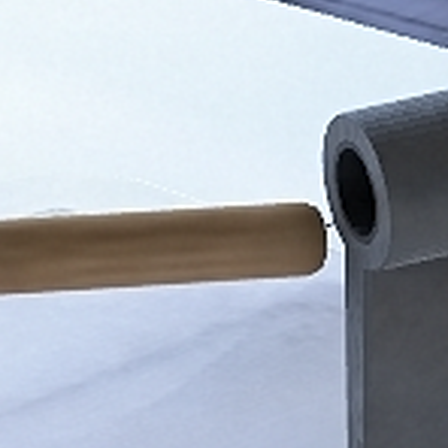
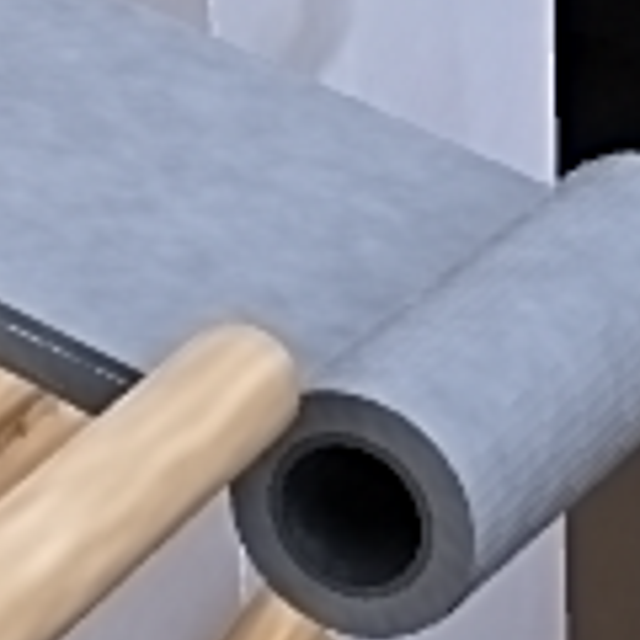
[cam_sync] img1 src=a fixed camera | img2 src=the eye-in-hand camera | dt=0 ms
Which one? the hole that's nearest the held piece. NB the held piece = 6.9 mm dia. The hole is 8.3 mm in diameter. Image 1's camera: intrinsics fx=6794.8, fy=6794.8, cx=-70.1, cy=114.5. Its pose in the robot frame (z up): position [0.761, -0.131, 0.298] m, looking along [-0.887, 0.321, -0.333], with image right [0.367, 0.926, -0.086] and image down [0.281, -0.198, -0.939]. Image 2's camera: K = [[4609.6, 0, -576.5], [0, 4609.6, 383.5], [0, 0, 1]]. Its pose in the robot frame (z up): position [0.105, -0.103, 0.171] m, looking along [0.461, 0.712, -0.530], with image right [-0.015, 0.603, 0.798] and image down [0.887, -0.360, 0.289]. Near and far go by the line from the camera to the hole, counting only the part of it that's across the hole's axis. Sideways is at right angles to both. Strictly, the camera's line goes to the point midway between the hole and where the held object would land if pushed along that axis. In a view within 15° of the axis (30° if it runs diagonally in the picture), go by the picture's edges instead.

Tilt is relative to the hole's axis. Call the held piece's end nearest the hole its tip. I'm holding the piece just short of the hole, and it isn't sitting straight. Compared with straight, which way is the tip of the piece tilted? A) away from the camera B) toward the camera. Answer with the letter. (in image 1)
B
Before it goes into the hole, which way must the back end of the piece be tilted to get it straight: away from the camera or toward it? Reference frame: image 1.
The back end must be tilted 2° toward the camera.
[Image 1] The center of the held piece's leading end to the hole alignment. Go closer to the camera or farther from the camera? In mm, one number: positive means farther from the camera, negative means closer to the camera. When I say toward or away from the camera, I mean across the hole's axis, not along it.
-9
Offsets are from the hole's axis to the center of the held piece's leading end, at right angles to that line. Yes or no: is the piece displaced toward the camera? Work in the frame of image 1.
No
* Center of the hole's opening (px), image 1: [355, 192]
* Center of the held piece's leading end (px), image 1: [318, 238]
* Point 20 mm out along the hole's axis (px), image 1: [156, 237]
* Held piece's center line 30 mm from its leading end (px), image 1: [8, 257]
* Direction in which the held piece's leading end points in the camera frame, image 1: [0.96, -0.05, 0.28]
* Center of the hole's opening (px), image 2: [350, 516]
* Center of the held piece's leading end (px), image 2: [246, 377]
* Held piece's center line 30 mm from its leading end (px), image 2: [31, 567]
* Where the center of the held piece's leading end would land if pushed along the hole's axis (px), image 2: [256, 370]
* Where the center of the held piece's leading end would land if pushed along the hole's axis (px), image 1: [329, 235]
